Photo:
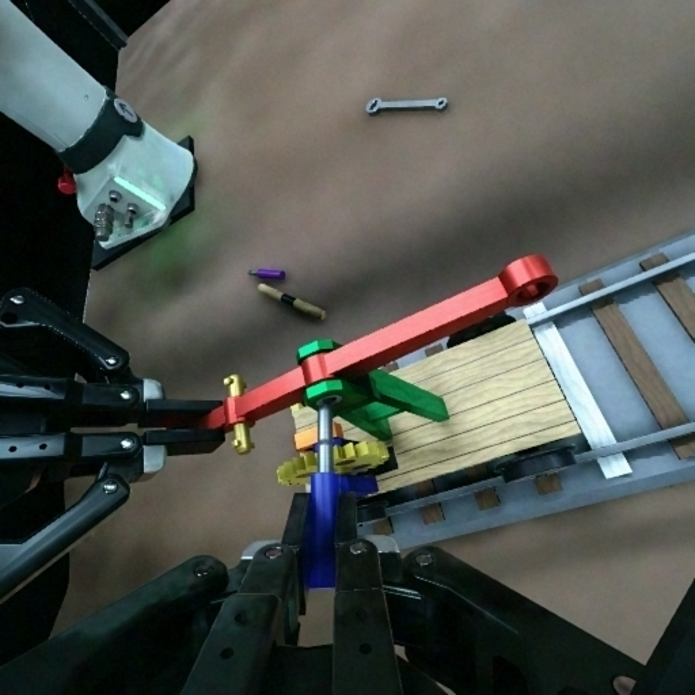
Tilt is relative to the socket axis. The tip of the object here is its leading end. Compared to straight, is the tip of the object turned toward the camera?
No

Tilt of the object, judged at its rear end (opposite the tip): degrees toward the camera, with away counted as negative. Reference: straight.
5.2°

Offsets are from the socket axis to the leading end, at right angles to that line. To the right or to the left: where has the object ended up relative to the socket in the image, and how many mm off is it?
To the left, 2.3 mm

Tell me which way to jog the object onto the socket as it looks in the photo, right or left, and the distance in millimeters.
Right, 2.3 millimeters

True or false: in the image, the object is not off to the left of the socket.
False

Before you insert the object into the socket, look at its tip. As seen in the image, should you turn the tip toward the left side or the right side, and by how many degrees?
The left side, 10.5 degrees

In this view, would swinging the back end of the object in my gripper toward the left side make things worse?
Yes

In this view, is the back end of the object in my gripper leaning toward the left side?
Yes
